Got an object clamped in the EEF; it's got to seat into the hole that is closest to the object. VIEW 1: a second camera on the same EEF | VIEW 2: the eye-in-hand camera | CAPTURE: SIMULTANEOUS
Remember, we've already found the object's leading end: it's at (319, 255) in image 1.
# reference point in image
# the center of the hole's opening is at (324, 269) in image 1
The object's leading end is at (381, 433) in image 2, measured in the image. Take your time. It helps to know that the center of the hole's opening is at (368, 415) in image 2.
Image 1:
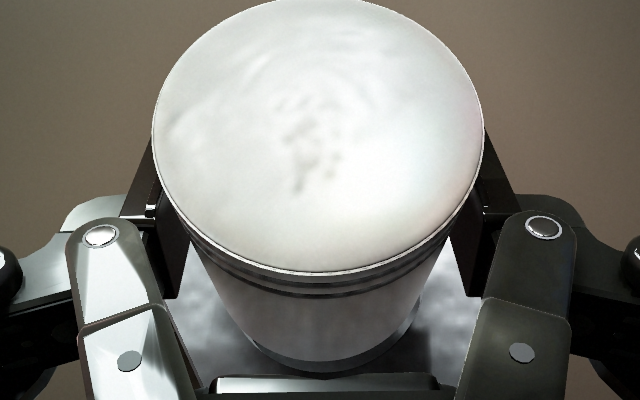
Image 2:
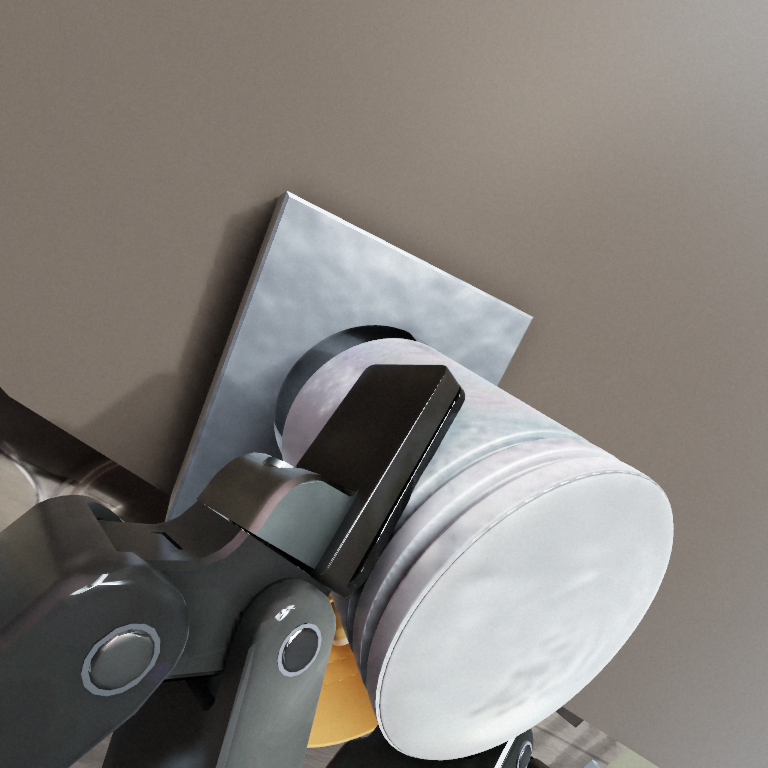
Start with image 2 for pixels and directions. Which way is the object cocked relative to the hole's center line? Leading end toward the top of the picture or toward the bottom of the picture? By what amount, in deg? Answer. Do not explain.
up, 2°
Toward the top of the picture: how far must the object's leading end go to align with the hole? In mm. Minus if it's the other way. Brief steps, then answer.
Leading end at (381, 433), hole at (368, 415)
Gap along the axis ≈ 13.4 mm
Pushed straight in, it lands at (368, 414)
Its miss has a component of 0.9 px toward the top of the picture
Scale that way ≈ 2.78 px/mm
Offset = 0.9 / 2.78 = 0.3 mm
Final answer: -0.3
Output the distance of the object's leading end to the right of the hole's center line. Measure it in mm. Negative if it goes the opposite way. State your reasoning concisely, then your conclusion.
Leading end at (381, 433), hole at (368, 415)
Gap along the axis ≈ 13.4 mm
Pushed straight in, it lands at (368, 414)
Its miss has a component of 0.1 px left
Scale that way ≈ 2.98 px/mm
Offset = 0.1 / 2.98 = 0.0 mm
Final answer: 0.0
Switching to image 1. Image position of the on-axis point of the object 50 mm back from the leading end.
(318, 166)
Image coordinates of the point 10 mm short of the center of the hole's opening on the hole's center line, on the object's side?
(321, 259)
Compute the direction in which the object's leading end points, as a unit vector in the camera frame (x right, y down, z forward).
[0.00, 0.44, 0.90]
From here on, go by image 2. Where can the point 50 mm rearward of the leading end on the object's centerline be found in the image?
(480, 551)
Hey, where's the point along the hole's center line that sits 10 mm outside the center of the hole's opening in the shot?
(377, 429)
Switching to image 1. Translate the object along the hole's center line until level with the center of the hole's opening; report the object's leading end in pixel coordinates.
(323, 268)
